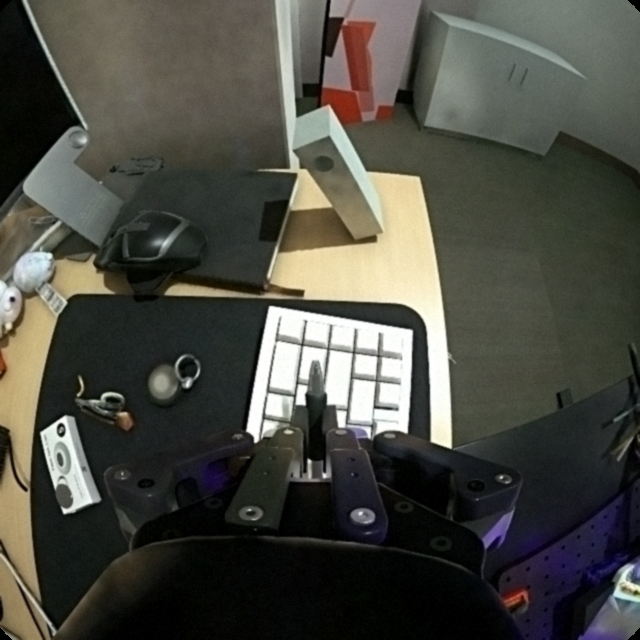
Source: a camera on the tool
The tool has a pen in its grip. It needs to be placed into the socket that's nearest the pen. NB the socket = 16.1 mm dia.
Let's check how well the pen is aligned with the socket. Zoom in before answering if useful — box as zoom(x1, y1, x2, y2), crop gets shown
zoom(170, 30, 560, 420)
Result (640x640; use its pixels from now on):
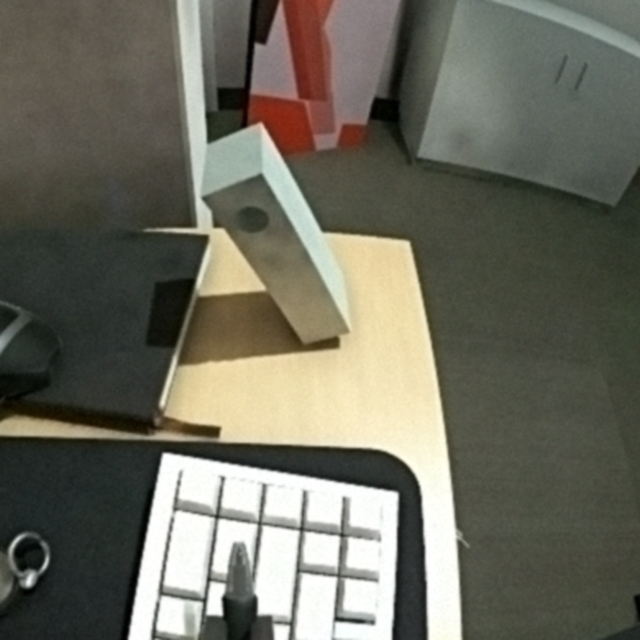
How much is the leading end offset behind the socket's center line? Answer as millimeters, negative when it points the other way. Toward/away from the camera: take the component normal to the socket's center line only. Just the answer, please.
0
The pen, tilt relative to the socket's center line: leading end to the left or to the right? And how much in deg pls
Left, 2°
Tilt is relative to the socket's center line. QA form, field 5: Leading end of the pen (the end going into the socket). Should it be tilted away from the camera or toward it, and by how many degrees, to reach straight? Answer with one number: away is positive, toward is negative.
25°
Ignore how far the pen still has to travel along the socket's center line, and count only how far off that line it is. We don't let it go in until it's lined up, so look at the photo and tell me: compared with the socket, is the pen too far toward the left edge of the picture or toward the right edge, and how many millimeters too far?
Toward the left edge, 2 mm
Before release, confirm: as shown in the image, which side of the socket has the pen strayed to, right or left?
Left
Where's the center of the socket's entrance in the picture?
(251, 220)
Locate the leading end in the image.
(239, 542)
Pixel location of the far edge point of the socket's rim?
(251, 233)
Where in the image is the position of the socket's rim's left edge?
(233, 219)
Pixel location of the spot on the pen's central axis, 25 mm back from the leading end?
(240, 619)
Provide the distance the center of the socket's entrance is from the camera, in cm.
24.0 cm
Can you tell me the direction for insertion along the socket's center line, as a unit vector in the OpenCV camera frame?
[0.01, -0.93, 0.38]
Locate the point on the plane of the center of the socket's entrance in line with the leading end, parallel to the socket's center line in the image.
(246, 219)
